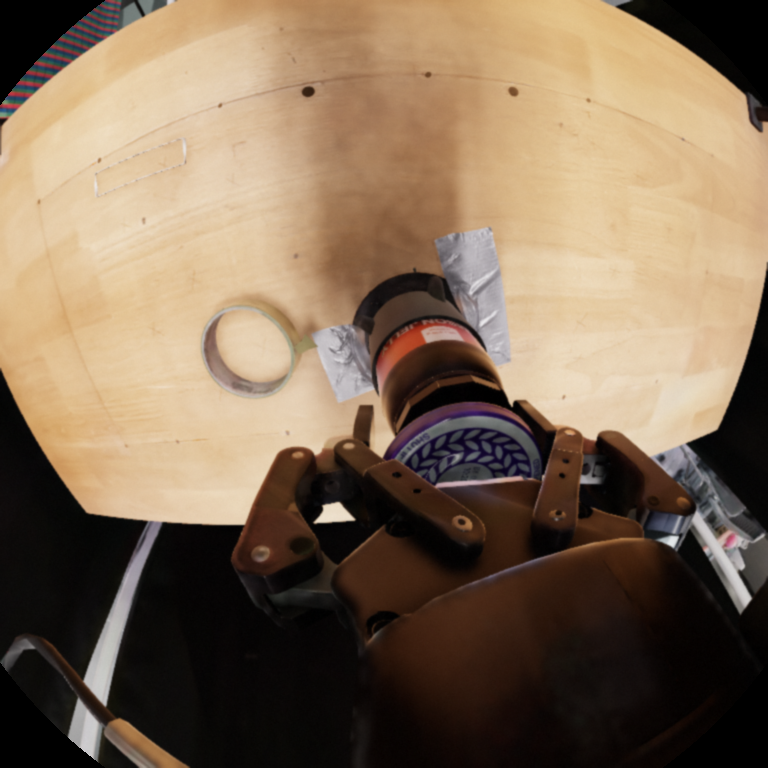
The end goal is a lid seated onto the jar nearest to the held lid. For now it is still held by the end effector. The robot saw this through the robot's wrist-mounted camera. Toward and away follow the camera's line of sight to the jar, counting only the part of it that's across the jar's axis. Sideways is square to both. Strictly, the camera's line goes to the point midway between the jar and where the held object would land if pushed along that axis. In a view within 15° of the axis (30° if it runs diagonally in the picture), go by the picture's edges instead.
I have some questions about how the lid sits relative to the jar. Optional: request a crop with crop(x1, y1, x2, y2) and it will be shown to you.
crop(330, 340, 590, 600)
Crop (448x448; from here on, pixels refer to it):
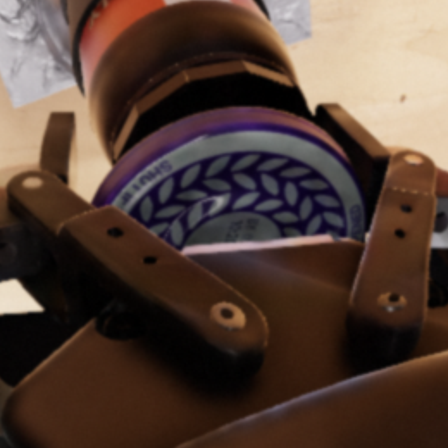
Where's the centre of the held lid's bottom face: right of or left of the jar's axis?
Left
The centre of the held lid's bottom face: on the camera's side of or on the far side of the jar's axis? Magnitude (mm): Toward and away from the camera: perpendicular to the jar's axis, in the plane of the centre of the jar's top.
Camera's side, 6 mm
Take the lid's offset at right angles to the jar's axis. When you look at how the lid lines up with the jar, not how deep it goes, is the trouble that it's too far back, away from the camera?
No
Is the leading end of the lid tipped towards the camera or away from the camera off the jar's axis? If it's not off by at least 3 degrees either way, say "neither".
Away
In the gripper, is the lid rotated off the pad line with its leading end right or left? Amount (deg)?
Hard to tell from this view: somewhere between 42.0 degrees left and 14.0 degrees right. A closer look or another angle would help.
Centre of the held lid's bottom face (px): (226, 238)
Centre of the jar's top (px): (221, 165)
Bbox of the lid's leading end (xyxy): [82, 105, 359, 339]
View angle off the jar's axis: 42.0 degrees
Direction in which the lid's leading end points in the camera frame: [0.00, -0.33, 0.95]
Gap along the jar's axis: 32 mm
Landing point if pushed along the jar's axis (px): (197, 156)
